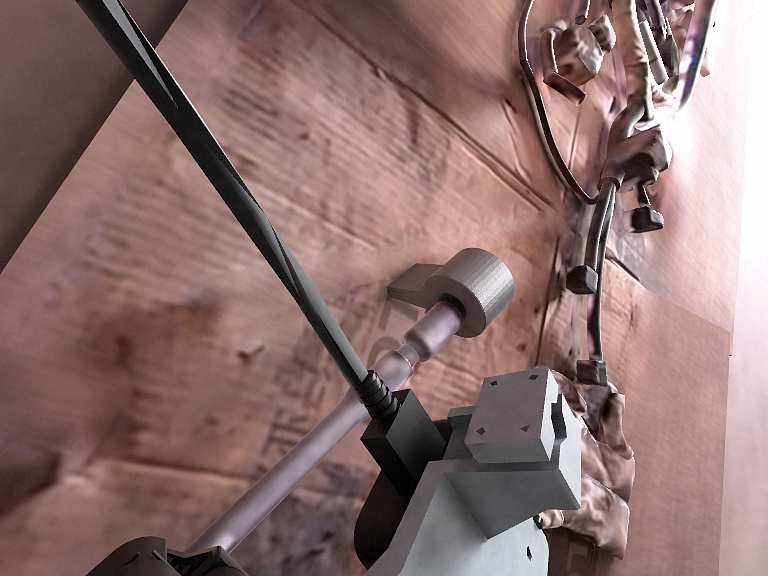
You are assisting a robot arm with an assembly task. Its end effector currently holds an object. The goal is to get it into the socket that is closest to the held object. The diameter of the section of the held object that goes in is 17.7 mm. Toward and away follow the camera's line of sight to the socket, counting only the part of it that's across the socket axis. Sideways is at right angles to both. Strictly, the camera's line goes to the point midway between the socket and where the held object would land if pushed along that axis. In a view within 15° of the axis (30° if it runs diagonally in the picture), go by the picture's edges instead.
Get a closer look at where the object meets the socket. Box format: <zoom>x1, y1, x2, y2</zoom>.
<zoom>390, 260, 500, 370</zoom>
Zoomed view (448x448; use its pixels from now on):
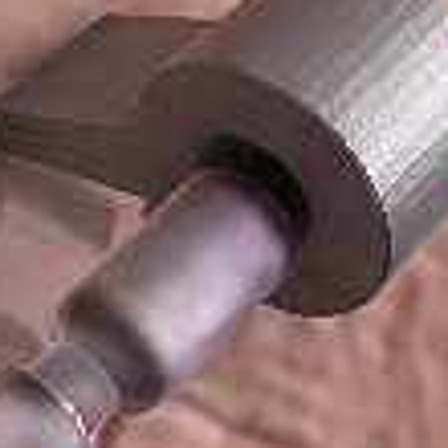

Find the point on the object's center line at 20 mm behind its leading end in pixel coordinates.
[148, 313]

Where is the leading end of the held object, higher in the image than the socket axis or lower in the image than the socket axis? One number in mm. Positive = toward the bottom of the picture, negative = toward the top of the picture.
+1.8

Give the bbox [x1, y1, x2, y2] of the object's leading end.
[193, 163, 302, 272]

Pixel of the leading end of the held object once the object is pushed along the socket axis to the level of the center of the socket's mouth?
[261, 203]

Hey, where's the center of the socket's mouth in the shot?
[251, 194]

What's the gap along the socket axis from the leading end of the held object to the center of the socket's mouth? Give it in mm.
3.5 mm

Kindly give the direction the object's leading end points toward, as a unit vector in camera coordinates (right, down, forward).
[0.70, -0.57, 0.44]

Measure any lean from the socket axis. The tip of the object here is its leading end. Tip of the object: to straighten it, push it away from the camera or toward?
Away

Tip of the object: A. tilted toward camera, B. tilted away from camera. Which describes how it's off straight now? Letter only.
A

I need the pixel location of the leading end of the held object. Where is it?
[246, 218]

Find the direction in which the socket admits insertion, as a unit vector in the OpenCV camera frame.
[0.67, -0.53, 0.51]

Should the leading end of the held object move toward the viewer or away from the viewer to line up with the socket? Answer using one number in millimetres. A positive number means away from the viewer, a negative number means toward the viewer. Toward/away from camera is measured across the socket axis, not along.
+0.2
